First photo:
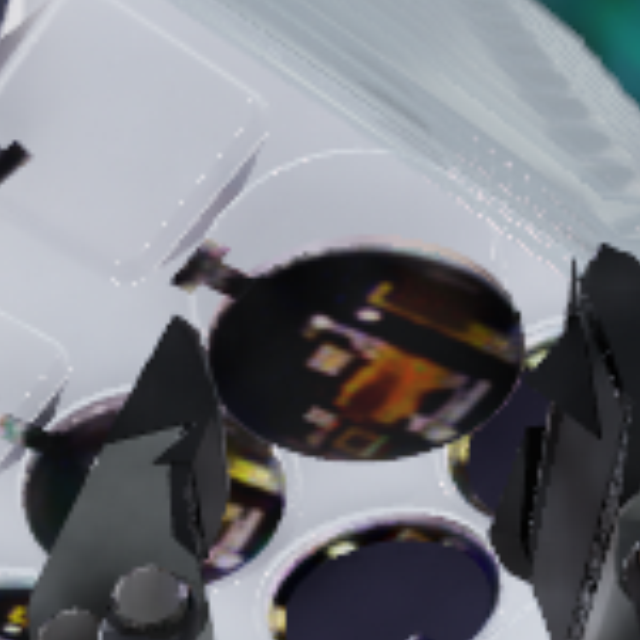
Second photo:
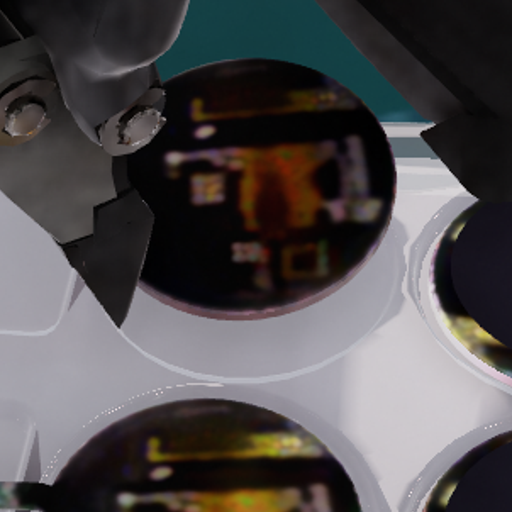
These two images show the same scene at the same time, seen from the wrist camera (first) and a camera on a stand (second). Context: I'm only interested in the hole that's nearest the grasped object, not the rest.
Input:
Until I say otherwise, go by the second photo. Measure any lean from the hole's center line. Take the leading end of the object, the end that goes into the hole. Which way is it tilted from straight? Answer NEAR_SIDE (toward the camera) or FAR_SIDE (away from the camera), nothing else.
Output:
FAR_SIDE

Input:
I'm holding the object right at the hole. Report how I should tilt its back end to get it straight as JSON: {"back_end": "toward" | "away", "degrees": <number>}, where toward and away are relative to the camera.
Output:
{"back_end": "away", "degrees": 13}
